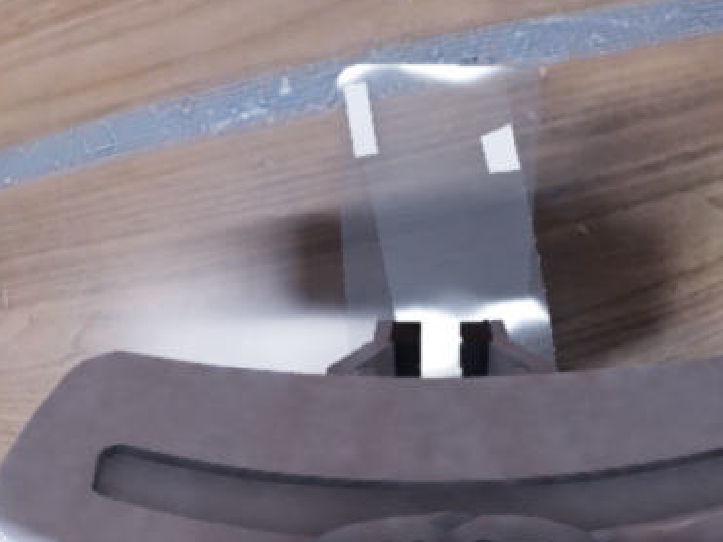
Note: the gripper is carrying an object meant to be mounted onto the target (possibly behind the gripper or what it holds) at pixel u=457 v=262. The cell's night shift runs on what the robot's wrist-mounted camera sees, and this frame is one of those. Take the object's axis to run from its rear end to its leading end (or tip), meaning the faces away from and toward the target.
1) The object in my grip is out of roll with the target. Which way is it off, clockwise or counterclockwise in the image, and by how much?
Clockwise, by 11°.
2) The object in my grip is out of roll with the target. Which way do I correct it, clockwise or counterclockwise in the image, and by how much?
Counterclockwise, by 11°.
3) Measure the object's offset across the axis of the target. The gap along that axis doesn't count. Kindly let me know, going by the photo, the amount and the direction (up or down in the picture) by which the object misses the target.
Down, 7 mm
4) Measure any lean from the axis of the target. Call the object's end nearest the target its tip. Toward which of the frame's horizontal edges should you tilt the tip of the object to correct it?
Toward the bottom edge
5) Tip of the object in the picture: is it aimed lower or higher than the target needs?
higher
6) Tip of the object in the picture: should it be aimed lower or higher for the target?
lower
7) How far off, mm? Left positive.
8 mm
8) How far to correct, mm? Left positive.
-8 mm
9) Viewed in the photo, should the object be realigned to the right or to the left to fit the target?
Right
